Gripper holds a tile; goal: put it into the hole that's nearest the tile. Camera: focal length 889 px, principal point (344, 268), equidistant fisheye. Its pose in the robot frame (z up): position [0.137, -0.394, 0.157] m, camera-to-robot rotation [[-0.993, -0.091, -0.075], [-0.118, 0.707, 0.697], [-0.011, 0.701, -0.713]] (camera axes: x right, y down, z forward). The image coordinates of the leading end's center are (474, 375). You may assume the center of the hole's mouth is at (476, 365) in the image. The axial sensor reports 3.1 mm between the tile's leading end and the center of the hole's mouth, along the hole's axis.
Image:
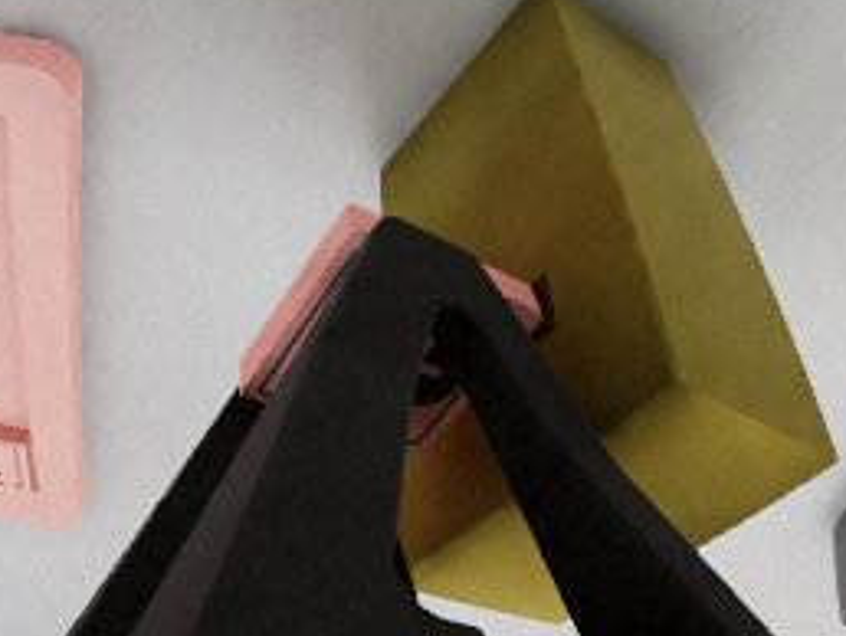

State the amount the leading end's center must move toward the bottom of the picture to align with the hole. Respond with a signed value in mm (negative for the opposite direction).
-1.5
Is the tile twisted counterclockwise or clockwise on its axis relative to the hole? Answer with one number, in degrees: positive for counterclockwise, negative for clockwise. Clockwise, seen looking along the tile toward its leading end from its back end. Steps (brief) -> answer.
Across its leading end, its midline runs from (416, 441) to (539, 301)
Matched to the hole, that would run from (414, 427) to (543, 315)
So it's rolled about 11° counterclockwise
Final answer: 11
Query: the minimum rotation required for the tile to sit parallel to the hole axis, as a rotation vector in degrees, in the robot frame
[1, 1, 0]
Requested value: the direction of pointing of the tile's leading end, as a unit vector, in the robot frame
[-0.91, 0.42, -0.03]
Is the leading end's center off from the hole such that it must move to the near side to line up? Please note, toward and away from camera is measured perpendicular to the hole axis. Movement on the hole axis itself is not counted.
no
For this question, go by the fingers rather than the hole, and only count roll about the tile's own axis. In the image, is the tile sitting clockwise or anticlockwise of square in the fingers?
anticlockwise
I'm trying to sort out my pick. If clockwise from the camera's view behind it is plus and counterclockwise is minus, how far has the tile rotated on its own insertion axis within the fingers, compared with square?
-11°
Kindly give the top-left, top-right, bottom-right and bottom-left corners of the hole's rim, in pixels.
(409, 394), (545, 270), (556, 328), (411, 450)
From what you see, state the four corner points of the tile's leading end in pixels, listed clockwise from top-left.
(532, 286), (546, 316), (420, 458), (412, 425)
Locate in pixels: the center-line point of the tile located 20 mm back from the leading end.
(356, 328)
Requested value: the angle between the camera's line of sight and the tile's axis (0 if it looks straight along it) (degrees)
57
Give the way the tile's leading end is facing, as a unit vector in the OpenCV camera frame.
[0.85, 0.36, 0.38]
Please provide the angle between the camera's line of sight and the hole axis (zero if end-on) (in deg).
58
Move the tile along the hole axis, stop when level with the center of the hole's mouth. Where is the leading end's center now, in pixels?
(491, 382)
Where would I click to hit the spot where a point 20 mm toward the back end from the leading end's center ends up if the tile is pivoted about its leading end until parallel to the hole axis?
(356, 326)
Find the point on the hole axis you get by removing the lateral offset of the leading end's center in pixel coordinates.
(460, 358)
